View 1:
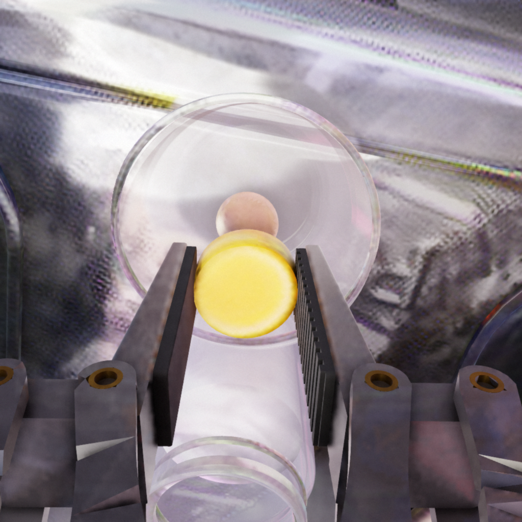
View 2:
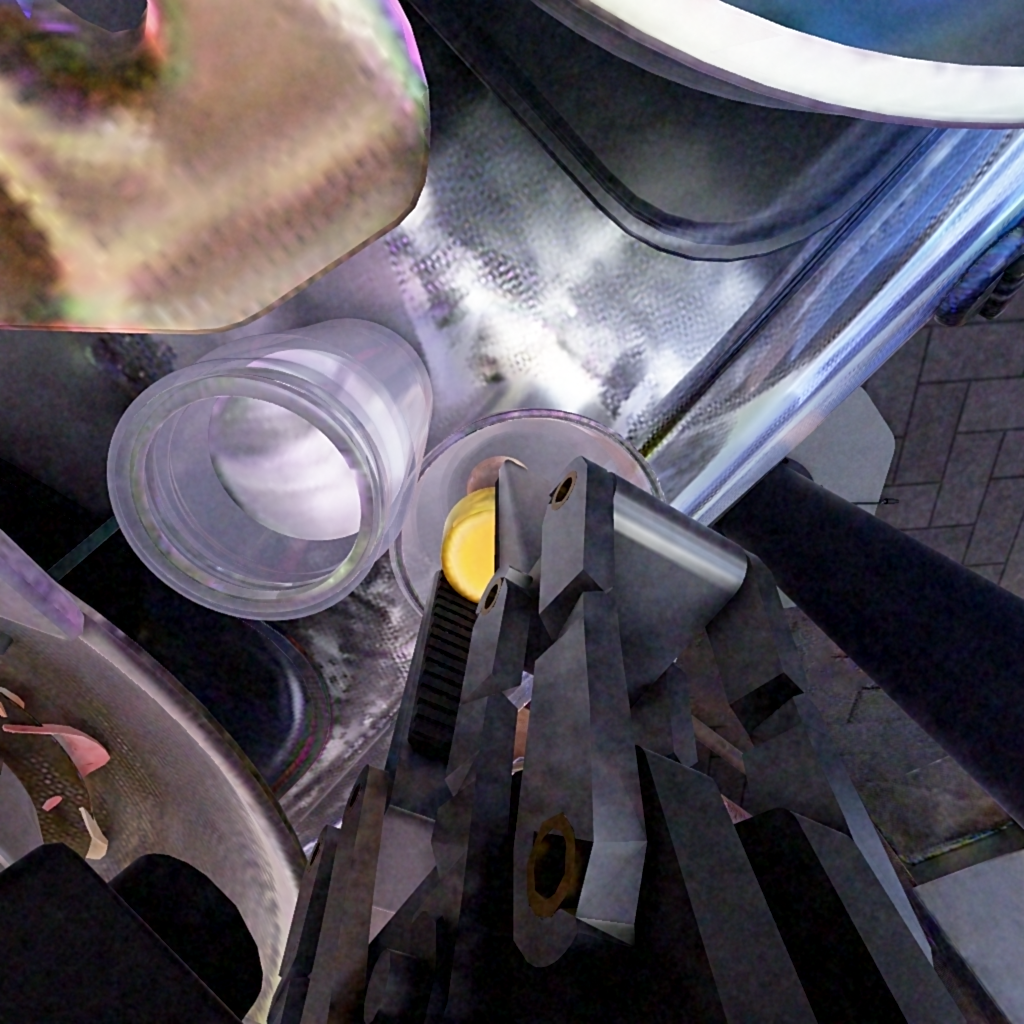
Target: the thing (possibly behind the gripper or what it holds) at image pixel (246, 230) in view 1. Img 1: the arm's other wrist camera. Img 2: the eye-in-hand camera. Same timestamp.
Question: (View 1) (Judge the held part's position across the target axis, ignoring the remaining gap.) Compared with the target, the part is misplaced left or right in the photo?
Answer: Right
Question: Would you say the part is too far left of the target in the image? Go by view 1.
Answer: No
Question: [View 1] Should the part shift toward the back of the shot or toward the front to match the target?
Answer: Toward the front
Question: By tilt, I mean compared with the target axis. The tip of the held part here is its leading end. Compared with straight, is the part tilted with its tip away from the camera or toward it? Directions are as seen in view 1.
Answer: It's tilted with its tip away from the camera.
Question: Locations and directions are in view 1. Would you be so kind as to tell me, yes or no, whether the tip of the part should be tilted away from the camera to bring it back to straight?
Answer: No
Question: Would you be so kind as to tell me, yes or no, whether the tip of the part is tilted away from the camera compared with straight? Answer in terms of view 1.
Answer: Yes
